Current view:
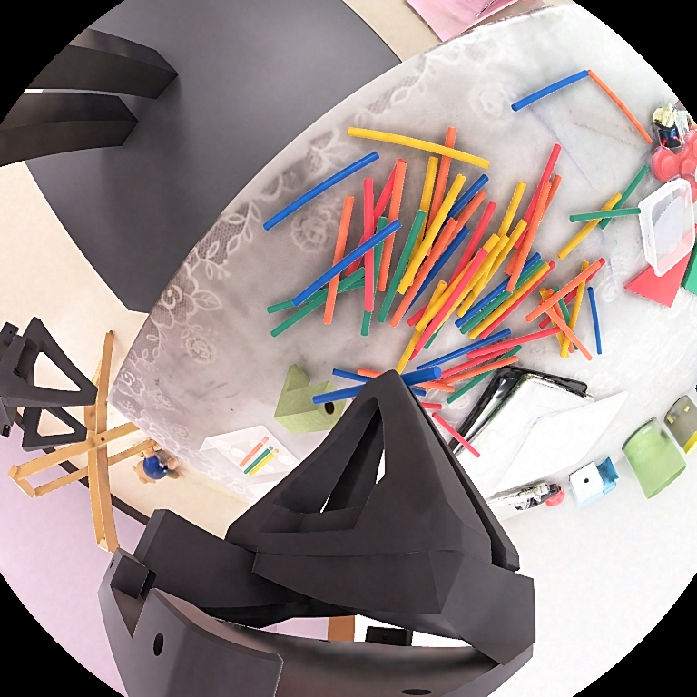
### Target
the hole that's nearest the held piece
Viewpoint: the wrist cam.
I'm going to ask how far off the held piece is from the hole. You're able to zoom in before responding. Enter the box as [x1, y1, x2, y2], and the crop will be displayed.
[280, 350, 380, 450]
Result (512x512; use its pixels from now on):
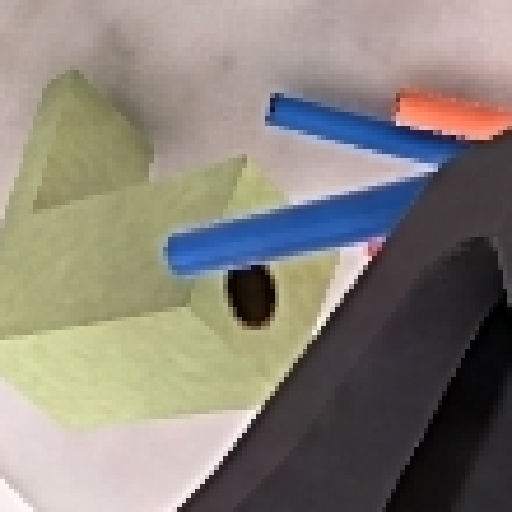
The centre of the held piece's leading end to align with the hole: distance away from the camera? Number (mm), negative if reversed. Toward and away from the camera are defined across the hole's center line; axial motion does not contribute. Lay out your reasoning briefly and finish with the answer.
Leading end at (181, 254), hole at (251, 291)
Gap along the axis ≈ 0.5 mm
Pushed straight in, it lands at (178, 255)
Its miss has a component of 63.9 px towards the camera
Scale that way ≈ 6.37 px/mm
Offset = 63.9 / 6.37 = 10.0 mm
So: 10.0
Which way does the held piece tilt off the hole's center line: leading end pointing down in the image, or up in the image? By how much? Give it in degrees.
Up, 1°
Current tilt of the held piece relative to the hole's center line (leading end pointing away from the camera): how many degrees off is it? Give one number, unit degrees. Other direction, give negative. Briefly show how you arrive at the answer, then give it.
If it were straight, the held piece would be seen about 46° from end-on
It's seen about 35° from end-on
Its tail end leans 46 - 35 = 11° towards the camera, so its leading end points away from the camera
So: 11
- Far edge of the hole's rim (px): (273, 286)
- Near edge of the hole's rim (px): (228, 296)
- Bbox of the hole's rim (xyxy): [228, 258, 274, 325]
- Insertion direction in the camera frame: [-0.78, 0.27, 0.57]
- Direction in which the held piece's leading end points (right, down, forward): [-0.64, 0.26, 0.72]
